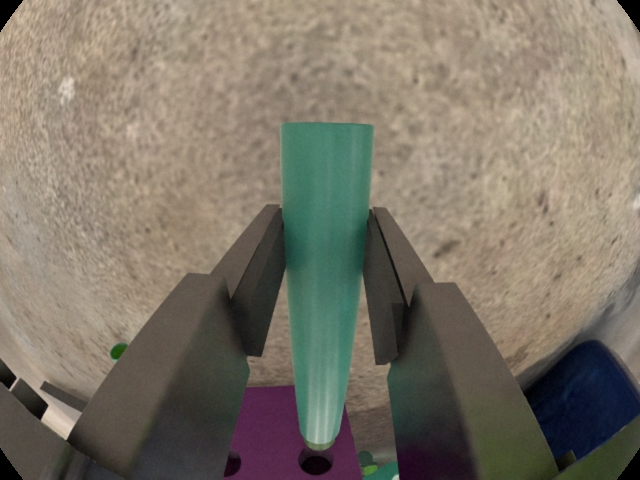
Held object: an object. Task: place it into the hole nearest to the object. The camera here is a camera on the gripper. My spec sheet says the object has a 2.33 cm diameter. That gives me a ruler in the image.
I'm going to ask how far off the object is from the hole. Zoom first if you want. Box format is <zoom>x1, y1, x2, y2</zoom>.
<zoom>260, 350, 390, 480</zoom>
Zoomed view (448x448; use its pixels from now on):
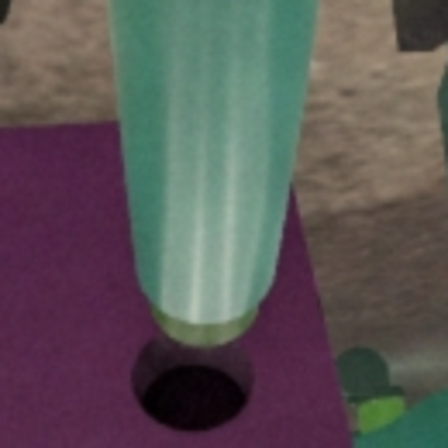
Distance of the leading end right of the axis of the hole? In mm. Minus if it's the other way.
2.7
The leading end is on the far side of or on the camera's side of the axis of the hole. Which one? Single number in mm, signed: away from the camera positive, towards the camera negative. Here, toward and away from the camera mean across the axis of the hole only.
7.8
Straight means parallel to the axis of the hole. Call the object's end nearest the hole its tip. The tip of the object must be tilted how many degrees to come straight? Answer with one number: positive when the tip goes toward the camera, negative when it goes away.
-2°
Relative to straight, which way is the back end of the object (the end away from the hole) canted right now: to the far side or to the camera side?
Far side
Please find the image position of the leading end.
x=204, y=301
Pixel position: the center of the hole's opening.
x=192, y=378
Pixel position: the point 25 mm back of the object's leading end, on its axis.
x=205, y=249
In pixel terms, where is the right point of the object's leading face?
x=258, y=299
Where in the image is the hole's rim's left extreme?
x=130, y=378
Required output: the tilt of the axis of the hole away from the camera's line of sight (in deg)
14
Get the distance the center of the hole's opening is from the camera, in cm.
21.0 cm
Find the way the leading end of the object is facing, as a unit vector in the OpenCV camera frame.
[-0.01, 0.90, 0.43]
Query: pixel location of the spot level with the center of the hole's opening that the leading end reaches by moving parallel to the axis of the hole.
x=204, y=345
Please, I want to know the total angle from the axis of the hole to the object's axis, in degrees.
2
